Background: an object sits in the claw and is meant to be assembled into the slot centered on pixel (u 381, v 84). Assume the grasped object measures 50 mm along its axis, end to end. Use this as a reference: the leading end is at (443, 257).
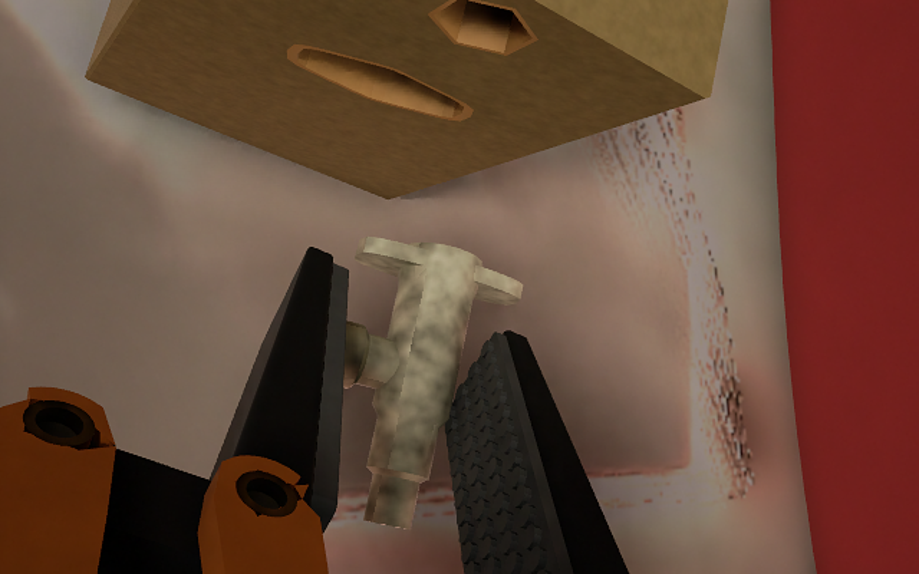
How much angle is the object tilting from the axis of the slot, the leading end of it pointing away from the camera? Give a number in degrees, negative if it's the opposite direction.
4
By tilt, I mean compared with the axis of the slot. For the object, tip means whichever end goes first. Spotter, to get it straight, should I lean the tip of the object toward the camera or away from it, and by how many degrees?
Toward the camera, 4°
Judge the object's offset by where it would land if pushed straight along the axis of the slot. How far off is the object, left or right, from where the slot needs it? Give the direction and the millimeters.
19.4 mm right
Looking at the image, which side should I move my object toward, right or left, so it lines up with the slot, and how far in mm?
Left, 19.4 mm
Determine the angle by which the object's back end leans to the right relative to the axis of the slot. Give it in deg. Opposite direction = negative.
1
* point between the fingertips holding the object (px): (396, 349)
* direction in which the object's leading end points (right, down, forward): [0.19, -0.94, 0.27]
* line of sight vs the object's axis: 73°
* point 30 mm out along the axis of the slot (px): (342, 229)
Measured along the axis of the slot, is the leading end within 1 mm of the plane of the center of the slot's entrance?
no
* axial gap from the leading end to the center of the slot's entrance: 0.0306 m
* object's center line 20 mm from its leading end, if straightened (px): (418, 360)
